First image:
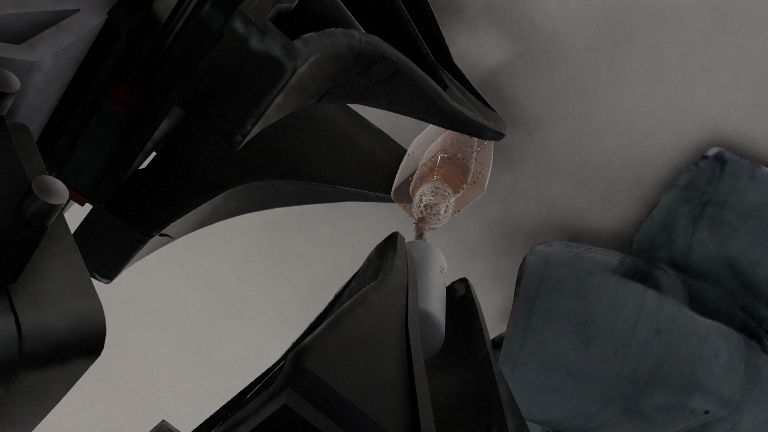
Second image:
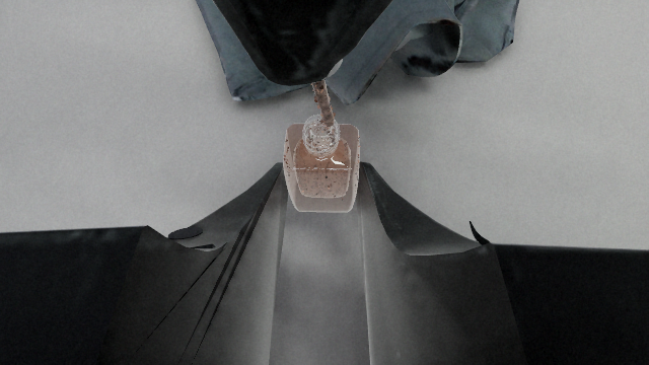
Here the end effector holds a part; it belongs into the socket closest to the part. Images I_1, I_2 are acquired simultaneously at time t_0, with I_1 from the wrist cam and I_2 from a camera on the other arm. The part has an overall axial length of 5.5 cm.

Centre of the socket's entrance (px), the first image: (431, 212)
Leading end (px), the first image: (422, 220)
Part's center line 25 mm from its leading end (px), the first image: (418, 265)
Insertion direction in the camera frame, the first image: [0.21, -0.54, 0.81]
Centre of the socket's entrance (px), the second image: (320, 127)
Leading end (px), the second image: (328, 123)
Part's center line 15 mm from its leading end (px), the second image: (319, 89)
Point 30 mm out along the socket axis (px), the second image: (319, 49)
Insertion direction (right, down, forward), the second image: [0.00, 0.45, 0.89]
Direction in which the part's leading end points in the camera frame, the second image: [0.17, 0.45, 0.88]
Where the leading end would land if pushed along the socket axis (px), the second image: (328, 128)
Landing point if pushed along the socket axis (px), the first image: (424, 215)
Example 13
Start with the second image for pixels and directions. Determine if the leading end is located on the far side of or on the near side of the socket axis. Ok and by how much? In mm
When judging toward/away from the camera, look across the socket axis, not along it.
Near side, 0.6 mm
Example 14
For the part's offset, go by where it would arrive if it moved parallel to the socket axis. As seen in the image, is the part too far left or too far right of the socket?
Too far right
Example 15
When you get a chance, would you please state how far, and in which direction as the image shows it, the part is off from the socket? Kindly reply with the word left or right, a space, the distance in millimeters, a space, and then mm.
right 2.3 mm
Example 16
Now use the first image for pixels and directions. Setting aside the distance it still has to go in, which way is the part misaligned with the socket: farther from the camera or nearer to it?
Farther
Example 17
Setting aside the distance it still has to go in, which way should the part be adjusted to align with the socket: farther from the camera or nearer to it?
Nearer
